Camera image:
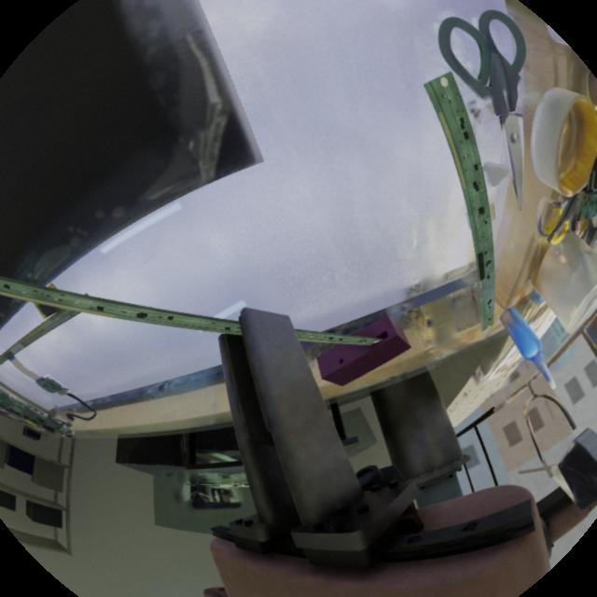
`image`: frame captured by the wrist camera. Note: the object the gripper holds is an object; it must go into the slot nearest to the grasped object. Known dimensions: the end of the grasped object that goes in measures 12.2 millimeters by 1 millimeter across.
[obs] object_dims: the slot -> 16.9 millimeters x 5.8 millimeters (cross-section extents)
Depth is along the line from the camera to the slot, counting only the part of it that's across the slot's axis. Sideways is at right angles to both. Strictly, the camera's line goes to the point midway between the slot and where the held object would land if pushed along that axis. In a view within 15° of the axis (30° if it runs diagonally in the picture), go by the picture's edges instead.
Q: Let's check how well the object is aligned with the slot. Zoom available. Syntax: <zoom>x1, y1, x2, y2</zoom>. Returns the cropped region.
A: <zoom>340, 280, 440, 380</zoom>
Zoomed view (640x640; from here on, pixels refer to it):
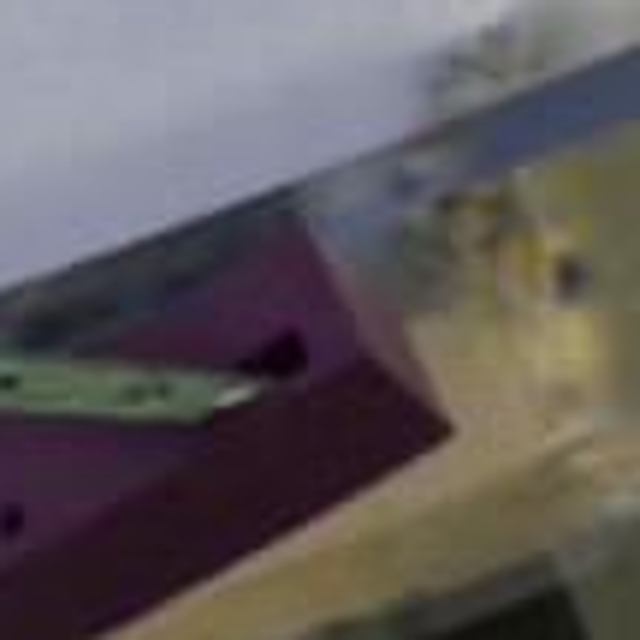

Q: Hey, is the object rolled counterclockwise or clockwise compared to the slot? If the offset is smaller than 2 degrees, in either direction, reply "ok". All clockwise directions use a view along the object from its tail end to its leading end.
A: clockwise

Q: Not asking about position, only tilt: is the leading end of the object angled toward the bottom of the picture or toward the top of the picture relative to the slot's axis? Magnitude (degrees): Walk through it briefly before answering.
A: Leading end at (234, 399)
30 mm back along its center line: (110, 389)
If it were straight, that would be at (119, 315)
The difference has a component of 64.4 px toward the bottom of the picture
At about 8.91 px/mm, that's 64.4 / 8.91 = 7.2 mm
Its tail end leans asin(7.2 / 30) = 14° that way, so its leading end points toward the top of the picture
=> up, 14 degrees

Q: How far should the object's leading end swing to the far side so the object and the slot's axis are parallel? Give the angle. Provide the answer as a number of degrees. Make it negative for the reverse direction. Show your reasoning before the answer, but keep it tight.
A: Leading end at (234, 399)
30 mm back along its center line: (110, 389)
If it were straight, that would be at (119, 315)
The difference has a component of 29.6 px to the near side
At about 7.02 px/mm, that's 29.6 / 7.02 = 4.2 mm
Its tail end leans asin(4.2 / 30) = 8° that way, so its leading end points to the far side
=> -8
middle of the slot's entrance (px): (249, 378)
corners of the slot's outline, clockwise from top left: (189, 393), (296, 326), (312, 361), (203, 429)
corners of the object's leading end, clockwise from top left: (194, 412), (272, 377), (275, 384), (196, 420)
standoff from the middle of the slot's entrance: 2.5 mm
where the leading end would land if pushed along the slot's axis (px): (242, 405)
